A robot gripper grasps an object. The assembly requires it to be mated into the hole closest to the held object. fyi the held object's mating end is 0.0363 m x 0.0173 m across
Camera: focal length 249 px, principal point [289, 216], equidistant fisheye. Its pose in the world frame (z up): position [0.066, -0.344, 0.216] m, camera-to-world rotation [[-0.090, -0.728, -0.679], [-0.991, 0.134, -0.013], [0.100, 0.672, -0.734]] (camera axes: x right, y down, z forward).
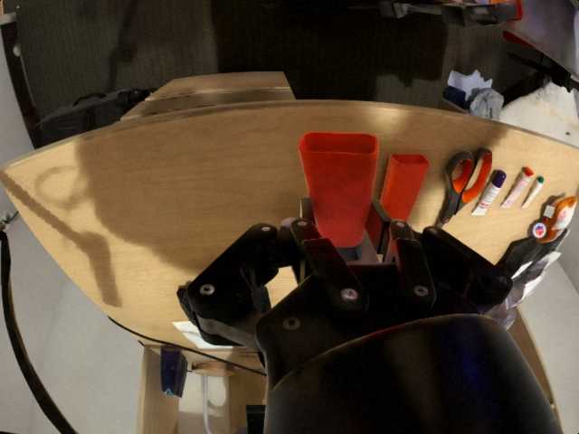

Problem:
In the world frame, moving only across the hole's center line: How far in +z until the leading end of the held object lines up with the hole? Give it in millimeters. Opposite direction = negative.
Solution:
9
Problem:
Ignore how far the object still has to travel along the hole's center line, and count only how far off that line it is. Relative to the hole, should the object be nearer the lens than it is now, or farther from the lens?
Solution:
Nearer
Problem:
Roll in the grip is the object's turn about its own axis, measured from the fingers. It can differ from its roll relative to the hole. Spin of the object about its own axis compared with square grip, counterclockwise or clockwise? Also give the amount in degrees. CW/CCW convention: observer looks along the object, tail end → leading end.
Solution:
11° clockwise
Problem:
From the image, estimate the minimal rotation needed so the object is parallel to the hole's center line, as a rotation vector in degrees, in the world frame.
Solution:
[1, -1, -6]
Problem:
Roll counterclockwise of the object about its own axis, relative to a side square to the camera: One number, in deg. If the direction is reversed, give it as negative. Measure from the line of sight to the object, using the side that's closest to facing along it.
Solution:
-7
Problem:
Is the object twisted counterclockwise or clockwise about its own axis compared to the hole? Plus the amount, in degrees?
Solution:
20° clockwise
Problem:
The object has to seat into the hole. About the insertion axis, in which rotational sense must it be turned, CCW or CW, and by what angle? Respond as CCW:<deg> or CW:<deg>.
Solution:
CCW:20
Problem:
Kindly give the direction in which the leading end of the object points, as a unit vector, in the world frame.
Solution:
[-0.98, -0.11, -0.19]
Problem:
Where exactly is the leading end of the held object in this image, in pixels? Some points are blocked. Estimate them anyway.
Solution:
[341, 240]
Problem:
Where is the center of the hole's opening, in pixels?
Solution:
[339, 252]
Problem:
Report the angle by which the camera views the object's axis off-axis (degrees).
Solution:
29
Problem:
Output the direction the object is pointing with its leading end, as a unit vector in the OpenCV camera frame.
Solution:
[0.18, 0.57, 0.80]
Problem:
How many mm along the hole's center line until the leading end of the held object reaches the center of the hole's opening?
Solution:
3 mm
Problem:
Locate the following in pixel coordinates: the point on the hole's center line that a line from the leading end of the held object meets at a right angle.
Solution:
[339, 251]
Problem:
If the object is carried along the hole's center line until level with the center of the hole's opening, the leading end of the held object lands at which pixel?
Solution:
[341, 241]
